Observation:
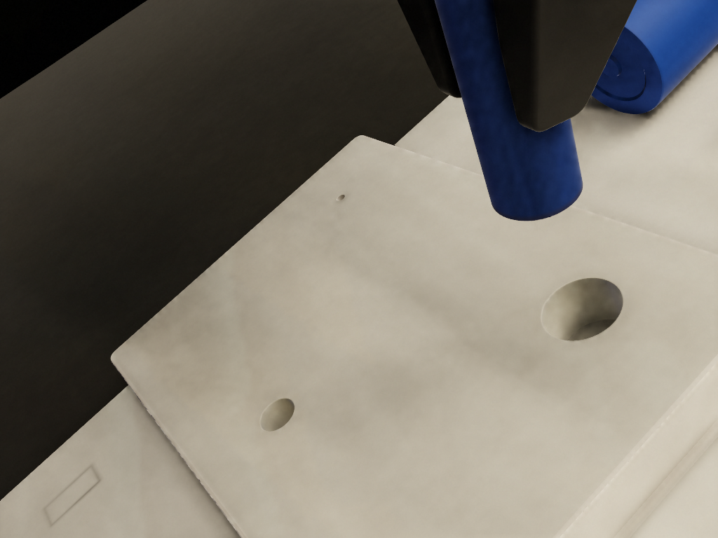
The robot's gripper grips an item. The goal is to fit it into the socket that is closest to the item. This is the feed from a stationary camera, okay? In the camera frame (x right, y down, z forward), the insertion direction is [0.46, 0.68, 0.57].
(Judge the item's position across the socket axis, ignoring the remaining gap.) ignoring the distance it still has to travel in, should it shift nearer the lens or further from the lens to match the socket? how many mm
further from the lens, 2.6 mm
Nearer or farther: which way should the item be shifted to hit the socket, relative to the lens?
Farther
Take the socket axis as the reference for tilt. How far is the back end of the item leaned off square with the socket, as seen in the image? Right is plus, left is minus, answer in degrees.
9°
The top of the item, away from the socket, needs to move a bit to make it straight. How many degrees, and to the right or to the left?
9° to the left
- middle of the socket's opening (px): (580, 308)
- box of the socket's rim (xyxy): [541, 278, 621, 339]
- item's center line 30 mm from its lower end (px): (501, 44)
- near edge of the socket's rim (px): (593, 335)
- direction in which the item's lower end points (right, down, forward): [0.31, 0.73, 0.61]
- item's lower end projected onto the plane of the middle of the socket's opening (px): (592, 312)
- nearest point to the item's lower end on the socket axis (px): (524, 190)
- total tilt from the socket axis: 9 deg
